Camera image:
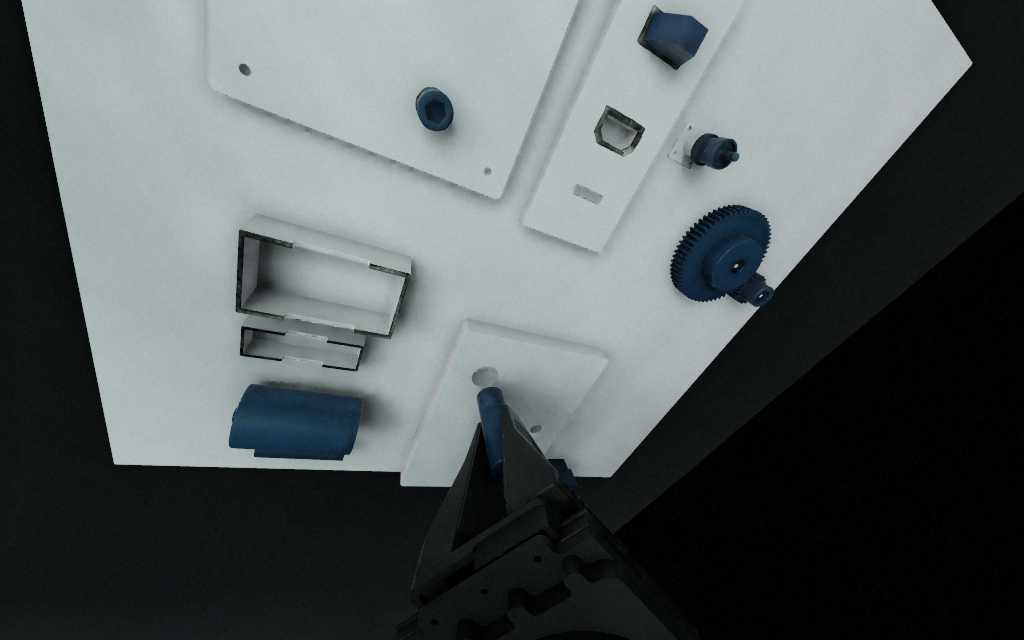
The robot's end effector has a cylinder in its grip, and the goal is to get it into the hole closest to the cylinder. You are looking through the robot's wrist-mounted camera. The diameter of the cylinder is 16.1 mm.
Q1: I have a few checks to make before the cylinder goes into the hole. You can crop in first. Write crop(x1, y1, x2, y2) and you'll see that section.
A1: crop(400, 350, 540, 490)
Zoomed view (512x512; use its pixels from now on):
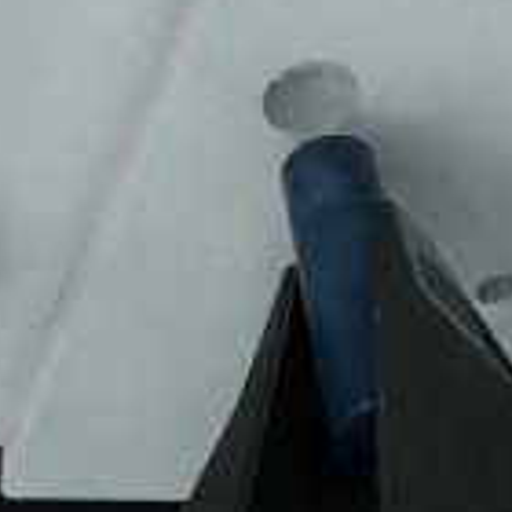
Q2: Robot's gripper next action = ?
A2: Tilt the cylinder's back end 2 degrees to the far side, pivoting on its leading end. Move the cylinder 1.6 mm to the near side. Then slide it straight in.
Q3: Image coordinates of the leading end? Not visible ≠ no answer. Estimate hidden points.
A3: (328, 169)
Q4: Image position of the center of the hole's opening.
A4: (311, 98)
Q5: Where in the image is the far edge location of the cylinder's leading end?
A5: (336, 201)
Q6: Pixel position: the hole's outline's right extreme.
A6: (359, 85)
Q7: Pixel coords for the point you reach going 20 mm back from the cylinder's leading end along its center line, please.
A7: (351, 262)
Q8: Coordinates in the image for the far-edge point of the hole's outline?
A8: (320, 132)
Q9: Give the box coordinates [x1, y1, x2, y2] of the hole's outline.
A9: [262, 61, 359, 134]
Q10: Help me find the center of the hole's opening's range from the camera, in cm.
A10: 22.3 cm
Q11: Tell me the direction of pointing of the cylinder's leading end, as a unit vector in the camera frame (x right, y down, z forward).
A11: [-0.23, -0.53, 0.82]
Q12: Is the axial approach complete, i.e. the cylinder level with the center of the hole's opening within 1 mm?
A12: No
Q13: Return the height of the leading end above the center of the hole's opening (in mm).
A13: 15.1
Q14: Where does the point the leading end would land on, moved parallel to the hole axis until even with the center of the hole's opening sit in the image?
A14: (312, 105)
